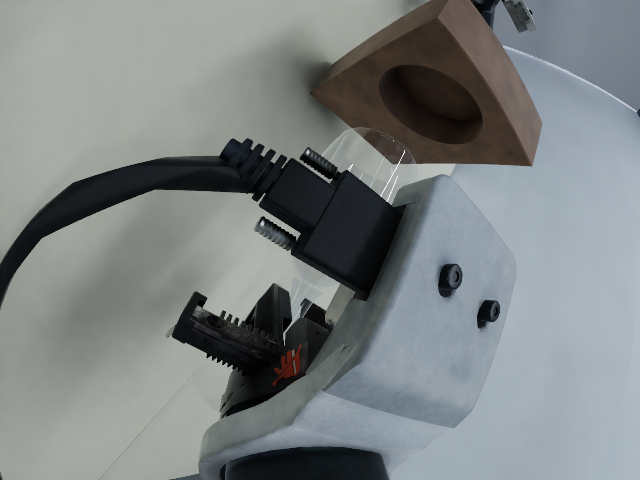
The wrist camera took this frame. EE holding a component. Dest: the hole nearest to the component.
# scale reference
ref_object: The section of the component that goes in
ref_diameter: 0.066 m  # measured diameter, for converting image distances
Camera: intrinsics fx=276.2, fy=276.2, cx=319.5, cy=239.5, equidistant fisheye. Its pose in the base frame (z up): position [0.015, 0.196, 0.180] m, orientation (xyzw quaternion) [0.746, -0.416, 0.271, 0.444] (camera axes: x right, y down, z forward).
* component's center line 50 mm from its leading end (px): (344, 218)
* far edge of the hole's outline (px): (414, 131)
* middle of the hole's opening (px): (429, 108)
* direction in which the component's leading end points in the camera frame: [0.48, -0.85, 0.21]
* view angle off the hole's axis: 53°

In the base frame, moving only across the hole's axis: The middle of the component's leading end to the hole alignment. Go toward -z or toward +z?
+z

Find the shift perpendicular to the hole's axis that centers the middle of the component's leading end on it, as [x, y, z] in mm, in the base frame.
[0.0, 24.4, 25.2]
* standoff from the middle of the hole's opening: 34.3 mm
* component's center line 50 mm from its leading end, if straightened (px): (341, 220)

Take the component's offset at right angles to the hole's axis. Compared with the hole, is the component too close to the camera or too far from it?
Too far

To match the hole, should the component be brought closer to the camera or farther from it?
Closer

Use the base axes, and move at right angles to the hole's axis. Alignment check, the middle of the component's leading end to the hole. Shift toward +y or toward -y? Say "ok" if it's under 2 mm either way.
+y

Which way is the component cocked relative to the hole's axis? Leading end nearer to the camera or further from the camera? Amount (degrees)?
further, 10°

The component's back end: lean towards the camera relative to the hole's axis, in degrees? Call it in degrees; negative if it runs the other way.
10

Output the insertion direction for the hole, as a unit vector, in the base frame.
[1.00, 0.00, 0.00]
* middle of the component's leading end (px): (377, 157)
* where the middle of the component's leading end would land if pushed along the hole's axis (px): (398, 121)
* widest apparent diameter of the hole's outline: 113 px
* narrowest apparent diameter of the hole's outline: 65 px

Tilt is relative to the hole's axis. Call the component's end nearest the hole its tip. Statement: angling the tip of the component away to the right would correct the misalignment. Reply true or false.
true

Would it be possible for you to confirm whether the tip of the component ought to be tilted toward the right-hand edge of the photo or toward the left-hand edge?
It ought to be tilted toward the right-hand edge.
